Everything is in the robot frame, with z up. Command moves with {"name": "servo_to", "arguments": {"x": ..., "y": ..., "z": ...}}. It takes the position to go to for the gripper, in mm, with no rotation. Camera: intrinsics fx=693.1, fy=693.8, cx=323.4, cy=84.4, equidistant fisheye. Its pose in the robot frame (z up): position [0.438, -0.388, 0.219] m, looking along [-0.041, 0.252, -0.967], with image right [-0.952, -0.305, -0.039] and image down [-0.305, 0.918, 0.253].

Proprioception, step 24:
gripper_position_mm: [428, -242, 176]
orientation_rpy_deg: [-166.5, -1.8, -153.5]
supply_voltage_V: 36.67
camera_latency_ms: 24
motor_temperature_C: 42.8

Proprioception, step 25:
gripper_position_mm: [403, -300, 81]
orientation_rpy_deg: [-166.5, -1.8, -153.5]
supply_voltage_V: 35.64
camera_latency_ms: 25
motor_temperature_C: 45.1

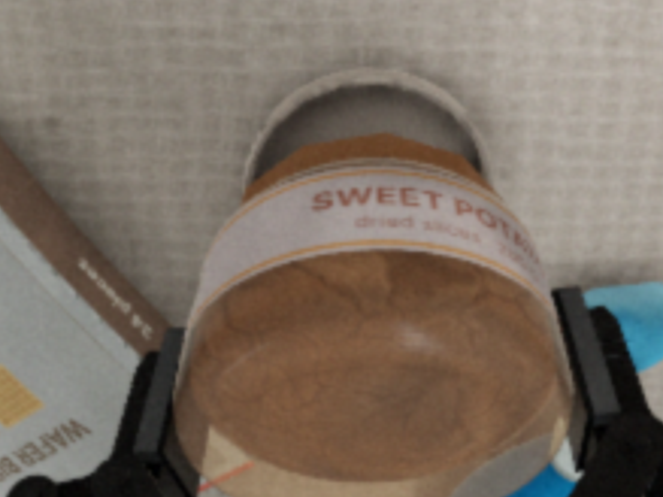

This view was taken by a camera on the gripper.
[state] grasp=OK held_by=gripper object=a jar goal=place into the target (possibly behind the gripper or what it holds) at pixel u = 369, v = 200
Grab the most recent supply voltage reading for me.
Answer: 35.64 V
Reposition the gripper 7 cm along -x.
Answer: {"name": "servo_to", "arguments": {"x": 333, "y": -300, "z": 81}}
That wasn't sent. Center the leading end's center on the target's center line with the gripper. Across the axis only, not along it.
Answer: {"name": "servo_to", "arguments": {"x": 401, "y": -297, "z": 81}}
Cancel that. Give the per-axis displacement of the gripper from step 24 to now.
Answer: [-25, -58, -95]
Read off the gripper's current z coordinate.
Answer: 81 mm
